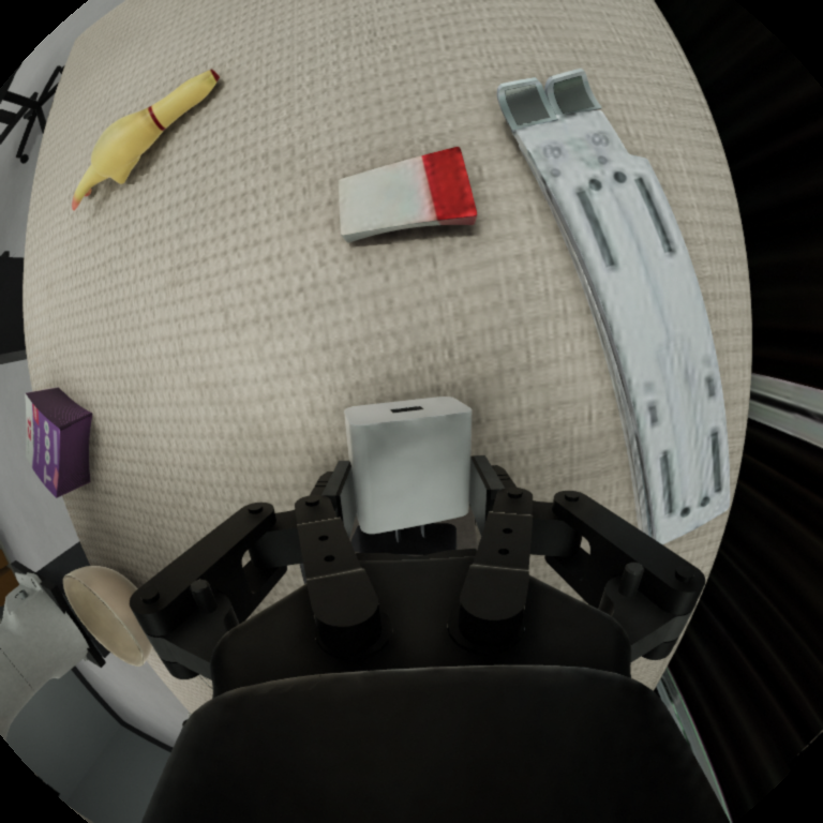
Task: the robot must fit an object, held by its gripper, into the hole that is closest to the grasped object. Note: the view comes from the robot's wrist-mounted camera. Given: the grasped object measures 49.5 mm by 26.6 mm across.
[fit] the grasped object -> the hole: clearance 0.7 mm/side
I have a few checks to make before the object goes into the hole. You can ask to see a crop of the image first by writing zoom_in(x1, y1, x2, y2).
zoom_in(310, 350, 570, 610)
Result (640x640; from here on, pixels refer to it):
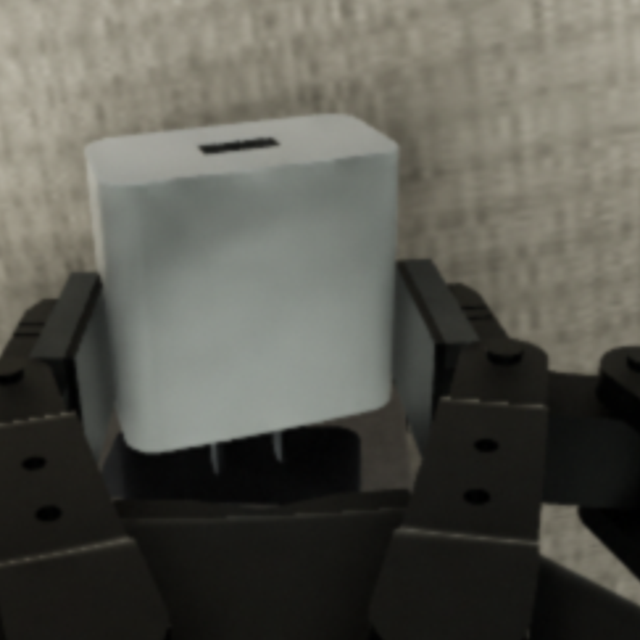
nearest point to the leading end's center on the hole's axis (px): (231, 459)
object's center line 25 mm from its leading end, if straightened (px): (244, 352)
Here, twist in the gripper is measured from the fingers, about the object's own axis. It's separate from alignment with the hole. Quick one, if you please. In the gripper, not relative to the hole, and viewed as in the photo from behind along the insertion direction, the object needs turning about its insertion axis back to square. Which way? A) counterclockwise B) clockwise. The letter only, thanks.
B
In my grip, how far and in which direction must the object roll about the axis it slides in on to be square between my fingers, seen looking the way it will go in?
15° clockwise
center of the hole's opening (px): (231, 462)
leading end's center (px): (250, 465)
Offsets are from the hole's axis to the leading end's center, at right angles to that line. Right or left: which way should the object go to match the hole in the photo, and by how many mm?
Left, 3.5 mm
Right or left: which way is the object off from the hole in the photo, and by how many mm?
Right, 3.5 mm
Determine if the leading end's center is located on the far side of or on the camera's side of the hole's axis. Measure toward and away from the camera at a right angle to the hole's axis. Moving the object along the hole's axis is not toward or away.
camera's side
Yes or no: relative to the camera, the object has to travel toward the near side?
No
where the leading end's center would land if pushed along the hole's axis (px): (250, 467)
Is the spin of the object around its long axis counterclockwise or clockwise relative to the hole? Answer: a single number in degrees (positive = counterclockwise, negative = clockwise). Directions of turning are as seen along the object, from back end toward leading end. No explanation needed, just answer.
22
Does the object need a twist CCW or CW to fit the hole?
It needs a 22° twist CW.
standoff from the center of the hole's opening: 0.6 mm
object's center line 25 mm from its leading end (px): (245, 356)
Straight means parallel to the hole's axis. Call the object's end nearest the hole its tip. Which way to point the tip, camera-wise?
Toward the camera.
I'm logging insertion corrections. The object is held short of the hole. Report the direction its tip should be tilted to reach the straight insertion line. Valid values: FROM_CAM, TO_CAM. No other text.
TO_CAM
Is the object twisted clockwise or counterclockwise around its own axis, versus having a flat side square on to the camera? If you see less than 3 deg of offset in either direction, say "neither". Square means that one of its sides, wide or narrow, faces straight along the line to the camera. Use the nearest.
counterclockwise
